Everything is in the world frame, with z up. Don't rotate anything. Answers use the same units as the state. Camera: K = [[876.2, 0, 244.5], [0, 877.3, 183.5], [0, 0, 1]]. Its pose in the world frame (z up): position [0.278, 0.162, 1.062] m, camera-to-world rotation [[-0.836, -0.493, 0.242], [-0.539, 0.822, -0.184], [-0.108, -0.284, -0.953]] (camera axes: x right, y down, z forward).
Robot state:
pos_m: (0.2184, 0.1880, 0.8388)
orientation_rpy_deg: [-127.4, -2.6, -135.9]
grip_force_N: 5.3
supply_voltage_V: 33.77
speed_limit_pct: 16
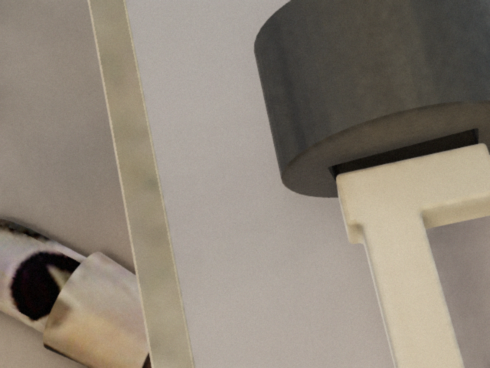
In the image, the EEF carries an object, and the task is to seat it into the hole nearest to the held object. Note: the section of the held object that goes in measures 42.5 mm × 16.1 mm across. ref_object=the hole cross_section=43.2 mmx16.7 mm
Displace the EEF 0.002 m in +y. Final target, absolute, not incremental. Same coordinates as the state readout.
(0.2184, 0.1900, 0.8388)

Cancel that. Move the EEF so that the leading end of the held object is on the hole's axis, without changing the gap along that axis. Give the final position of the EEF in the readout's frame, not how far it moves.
(0.2186, 0.1882, 0.8367)
